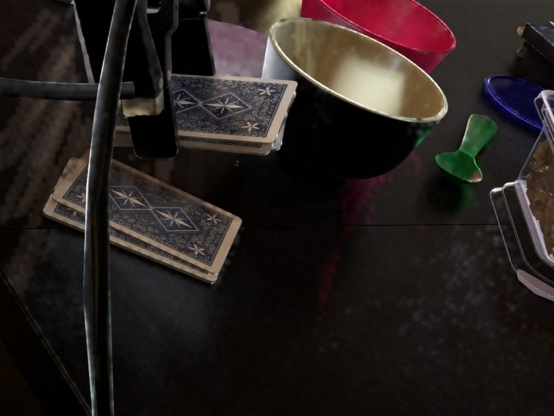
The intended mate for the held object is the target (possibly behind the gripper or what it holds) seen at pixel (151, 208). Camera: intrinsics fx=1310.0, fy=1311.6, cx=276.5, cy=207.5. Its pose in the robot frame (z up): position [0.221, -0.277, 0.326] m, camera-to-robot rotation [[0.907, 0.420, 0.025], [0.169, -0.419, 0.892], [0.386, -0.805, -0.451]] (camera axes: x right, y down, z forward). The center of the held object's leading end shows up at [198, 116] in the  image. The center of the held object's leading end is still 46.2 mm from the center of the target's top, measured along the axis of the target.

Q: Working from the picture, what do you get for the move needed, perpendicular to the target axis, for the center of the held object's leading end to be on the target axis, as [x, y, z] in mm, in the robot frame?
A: [-2.4, -24.1, 0.0]
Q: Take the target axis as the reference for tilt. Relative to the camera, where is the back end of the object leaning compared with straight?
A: Toward the camera
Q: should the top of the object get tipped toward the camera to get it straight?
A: no
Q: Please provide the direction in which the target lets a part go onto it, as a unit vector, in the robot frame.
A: [0.00, 0.00, -1.00]
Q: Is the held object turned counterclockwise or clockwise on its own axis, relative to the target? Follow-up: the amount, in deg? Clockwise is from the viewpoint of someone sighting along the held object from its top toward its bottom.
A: Counterclockwise, 1°
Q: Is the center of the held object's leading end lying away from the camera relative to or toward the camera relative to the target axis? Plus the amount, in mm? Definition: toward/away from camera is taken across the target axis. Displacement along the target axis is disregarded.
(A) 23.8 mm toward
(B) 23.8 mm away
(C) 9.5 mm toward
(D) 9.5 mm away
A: B
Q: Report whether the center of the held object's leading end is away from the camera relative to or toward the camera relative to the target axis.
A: Away
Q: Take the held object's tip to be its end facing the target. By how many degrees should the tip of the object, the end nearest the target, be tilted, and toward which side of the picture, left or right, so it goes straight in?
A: 23° to the left
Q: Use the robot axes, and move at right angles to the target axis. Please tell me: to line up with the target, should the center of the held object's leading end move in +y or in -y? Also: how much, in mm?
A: -y, 24.1 mm
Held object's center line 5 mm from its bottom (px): [198, 107]
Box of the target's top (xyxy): [49, 146, 244, 275]
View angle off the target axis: 61°
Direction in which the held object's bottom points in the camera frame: [0.03, 0.83, 0.56]
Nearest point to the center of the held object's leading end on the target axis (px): [183, 132]
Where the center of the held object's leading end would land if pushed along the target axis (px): [166, 190]
